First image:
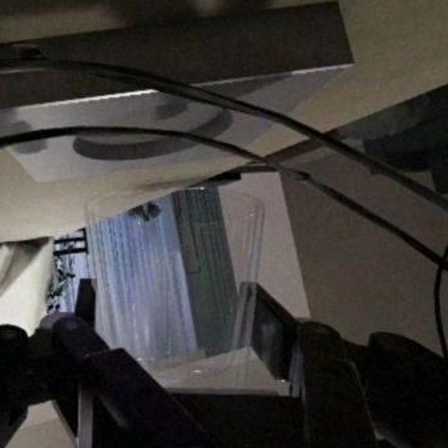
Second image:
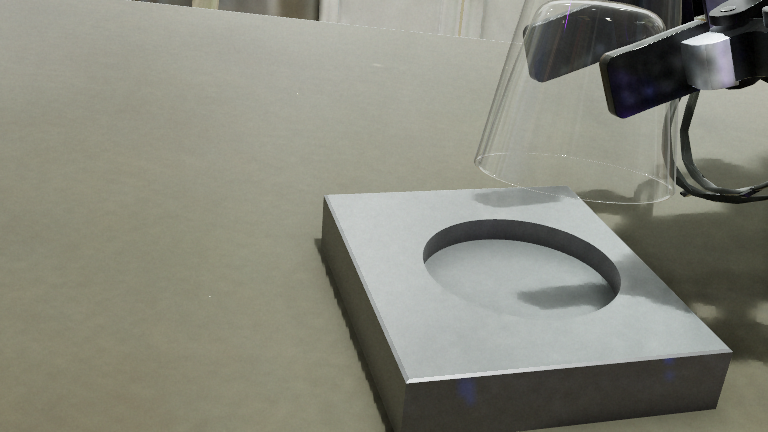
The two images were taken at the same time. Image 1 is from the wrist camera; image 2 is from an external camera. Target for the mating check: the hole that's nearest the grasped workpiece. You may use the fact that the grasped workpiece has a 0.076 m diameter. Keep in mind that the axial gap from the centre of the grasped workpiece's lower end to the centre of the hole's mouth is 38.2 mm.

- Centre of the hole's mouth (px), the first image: (151, 137)
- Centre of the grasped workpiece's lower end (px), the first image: (170, 209)
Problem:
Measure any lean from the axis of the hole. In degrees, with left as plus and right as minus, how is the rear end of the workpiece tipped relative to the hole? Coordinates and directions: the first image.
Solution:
+9°
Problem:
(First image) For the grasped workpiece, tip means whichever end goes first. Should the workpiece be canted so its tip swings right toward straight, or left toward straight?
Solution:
Left
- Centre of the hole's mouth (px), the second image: (520, 264)
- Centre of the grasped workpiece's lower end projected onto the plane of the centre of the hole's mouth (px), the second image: (556, 262)
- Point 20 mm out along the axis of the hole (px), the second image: (528, 219)
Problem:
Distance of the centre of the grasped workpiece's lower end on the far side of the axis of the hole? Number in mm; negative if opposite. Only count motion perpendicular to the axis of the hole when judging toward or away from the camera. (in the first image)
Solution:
-14.6
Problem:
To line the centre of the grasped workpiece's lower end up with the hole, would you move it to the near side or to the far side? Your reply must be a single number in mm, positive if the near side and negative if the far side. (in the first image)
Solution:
-14.6
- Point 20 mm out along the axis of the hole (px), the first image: (157, 176)
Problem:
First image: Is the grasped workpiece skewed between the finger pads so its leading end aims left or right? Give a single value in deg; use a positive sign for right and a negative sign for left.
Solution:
1
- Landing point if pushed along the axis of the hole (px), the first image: (156, 126)
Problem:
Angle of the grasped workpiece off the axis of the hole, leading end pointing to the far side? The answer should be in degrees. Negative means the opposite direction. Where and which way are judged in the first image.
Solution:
6
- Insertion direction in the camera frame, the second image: [-0.08, 0.89, 0.45]
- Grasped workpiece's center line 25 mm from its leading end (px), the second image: (583, 111)
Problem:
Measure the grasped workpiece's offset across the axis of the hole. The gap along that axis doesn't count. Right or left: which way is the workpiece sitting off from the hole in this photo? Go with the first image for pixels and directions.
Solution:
right
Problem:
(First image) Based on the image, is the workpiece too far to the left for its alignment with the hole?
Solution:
No
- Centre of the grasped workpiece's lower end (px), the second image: (572, 176)
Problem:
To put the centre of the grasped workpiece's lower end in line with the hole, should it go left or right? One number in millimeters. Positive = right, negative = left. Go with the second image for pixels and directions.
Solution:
-13.5
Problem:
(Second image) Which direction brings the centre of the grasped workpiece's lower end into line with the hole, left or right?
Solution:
Left
